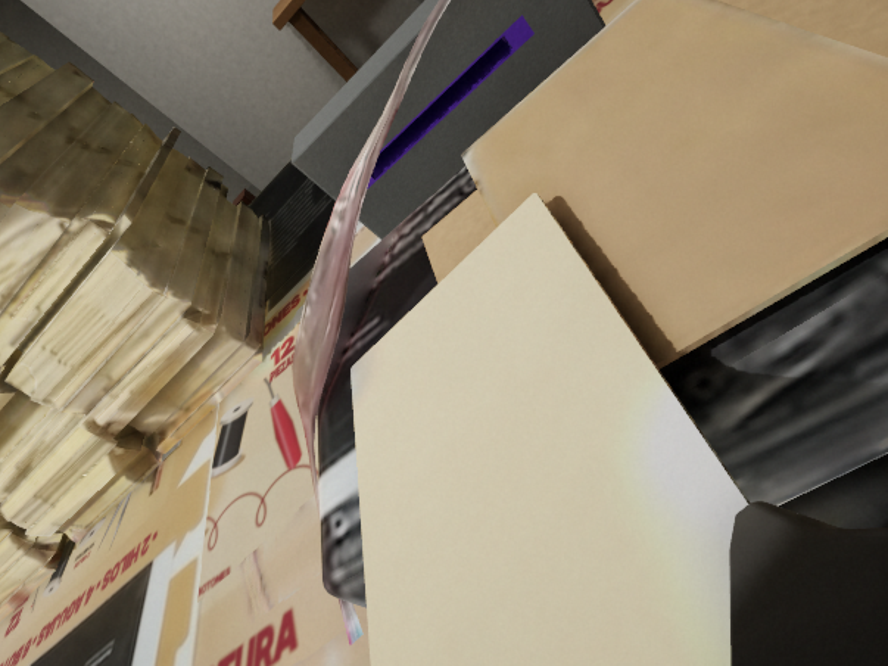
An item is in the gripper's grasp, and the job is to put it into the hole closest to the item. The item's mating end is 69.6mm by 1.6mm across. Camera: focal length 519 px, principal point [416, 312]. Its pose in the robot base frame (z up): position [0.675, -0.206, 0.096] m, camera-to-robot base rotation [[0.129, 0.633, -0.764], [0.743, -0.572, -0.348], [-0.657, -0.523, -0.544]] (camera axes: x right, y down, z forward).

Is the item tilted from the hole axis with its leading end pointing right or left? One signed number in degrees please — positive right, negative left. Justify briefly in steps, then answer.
Leading end at [435, 289]
50 mm back along its center line: [480, 453]
If it were straight, that would be at [477, 451]
The difference has a component of 2.3 px right
At about 5.37 px/mm, that's 2.3 / 5.37 = 0.4 mm
Its back end leans asin(0.4 / 50) = 0° that way
Answer: 0

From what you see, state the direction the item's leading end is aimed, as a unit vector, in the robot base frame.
[-1.00, 0.00, 0.02]

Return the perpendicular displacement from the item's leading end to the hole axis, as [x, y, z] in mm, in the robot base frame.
[0.0, 18.4, -3.5]

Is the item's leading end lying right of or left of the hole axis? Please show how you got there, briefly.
Leading end at [435, 289], hole at [434, 112]
Gap along the axis ≈ 104.5 mm
Pushed straight in, it lands at [395, 138]
Its miss has a component of 45.2 px left
Scale that way ≈ 2.47 px/mm
Offset = 45.2 / 2.47 = 18.3 mm
Answer: Left

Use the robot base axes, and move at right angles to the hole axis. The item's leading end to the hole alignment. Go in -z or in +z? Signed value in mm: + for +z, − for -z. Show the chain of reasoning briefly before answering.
Move right ≈ 18.3 mm, along [0.00, 0.93, -0.38]
Move away from the camera ≈ -3.7 mm, along [0.00, -0.38, -0.93]
z: 18.3 × -0.38 + -3.7 × -0.93 = -3.5 mm
Answer: -3.5

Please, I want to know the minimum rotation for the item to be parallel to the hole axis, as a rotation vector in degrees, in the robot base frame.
[0, -1, 0]

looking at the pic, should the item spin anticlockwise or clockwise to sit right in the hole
clockwise

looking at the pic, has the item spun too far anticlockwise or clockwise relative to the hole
anticlockwise

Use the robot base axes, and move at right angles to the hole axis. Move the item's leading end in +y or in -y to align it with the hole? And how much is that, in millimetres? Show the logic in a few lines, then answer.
Move right ≈ 18.3 mm, along [0.00, 0.93, -0.38]
Move away from the camera ≈ -3.7 mm, along [0.00, -0.38, -0.93]
y: 18.3 × 0.93 + -3.7 × -0.38 = 18.4 mm
Answer: 18.4 mm +y

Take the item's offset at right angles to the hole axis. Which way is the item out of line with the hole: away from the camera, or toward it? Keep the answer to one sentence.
It is out of line away from the camera.

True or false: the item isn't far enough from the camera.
False
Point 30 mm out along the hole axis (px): [447, 141]
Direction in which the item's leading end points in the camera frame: [-0.14, -0.64, 0.76]
